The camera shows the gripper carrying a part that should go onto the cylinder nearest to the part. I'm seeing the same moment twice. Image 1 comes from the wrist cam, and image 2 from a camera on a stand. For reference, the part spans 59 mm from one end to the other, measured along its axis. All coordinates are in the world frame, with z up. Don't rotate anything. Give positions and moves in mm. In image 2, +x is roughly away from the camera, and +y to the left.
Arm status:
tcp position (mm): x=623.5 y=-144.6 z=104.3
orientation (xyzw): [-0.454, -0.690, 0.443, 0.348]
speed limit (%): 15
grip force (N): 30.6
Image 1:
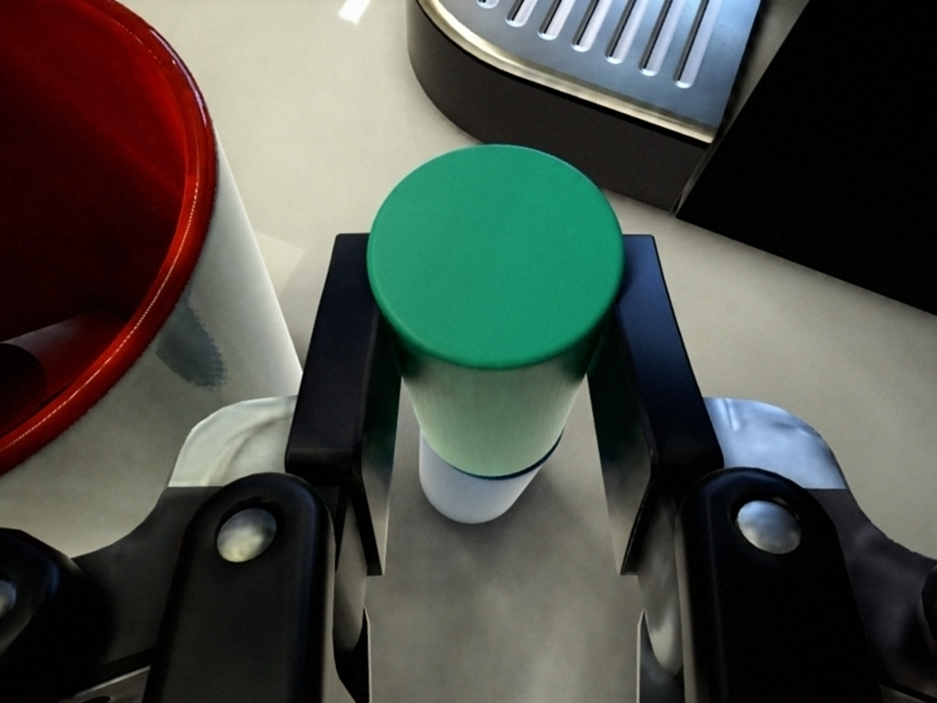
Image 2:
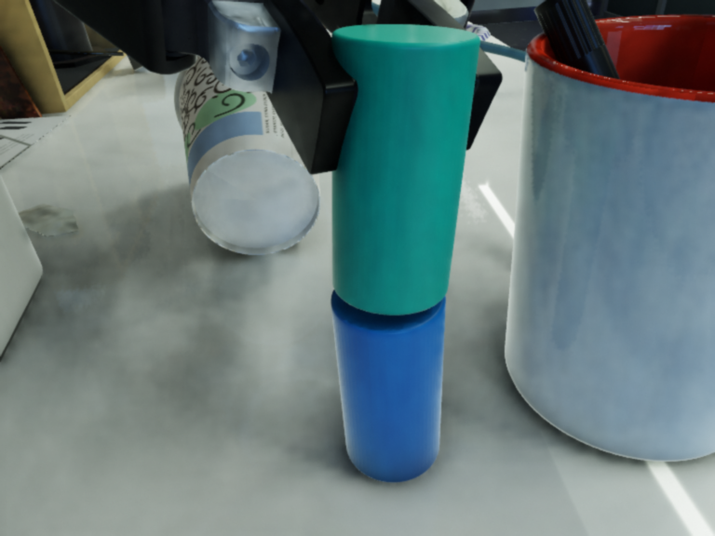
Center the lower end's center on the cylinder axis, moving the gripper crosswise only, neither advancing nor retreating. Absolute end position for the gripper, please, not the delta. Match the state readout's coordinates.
x=622.9 y=-144.0 z=104.3
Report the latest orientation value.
[-0.454, -0.690, 0.443, 0.348]
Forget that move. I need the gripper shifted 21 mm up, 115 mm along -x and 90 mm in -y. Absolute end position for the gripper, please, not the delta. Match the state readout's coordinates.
x=508.5 y=-234.6 z=125.3
